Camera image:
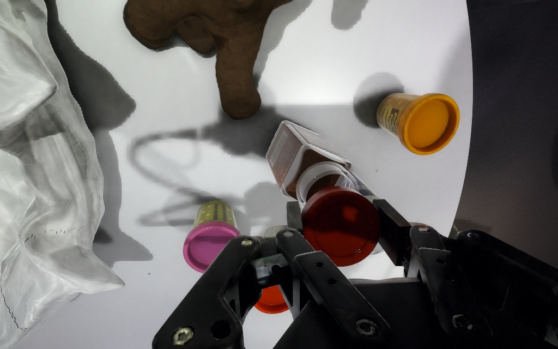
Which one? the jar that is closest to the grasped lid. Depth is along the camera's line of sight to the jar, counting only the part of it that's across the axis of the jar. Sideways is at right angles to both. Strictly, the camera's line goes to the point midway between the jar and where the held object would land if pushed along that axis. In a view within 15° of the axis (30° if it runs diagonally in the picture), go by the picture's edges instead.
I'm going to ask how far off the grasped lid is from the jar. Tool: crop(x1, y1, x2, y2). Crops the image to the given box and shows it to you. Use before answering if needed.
crop(250, 140, 380, 270)
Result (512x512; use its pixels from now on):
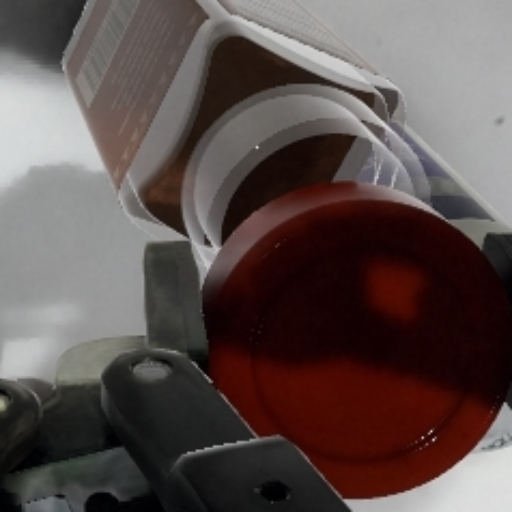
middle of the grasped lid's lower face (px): (341, 324)
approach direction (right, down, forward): [-0.19, -0.40, 0.90]
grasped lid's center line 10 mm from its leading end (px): (356, 346)
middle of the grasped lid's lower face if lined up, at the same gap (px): (354, 274)
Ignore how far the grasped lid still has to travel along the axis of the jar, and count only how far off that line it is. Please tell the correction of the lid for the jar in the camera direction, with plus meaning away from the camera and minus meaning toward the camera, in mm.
-6.5 mm
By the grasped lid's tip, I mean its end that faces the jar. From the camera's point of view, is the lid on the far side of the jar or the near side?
The far side
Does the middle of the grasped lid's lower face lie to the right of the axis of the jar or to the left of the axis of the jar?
left
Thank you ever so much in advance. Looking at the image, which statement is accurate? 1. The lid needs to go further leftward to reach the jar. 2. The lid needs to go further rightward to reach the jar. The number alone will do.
2
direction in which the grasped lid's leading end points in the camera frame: [-0.01, -0.14, 0.99]
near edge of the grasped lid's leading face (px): (257, 208)
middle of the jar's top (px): (319, 228)
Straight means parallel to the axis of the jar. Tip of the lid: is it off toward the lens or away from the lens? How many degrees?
Away from the lens, 19°
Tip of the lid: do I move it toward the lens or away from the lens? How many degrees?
Toward the lens, 19°
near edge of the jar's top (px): (260, 143)
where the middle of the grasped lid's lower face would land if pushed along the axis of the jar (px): (308, 275)
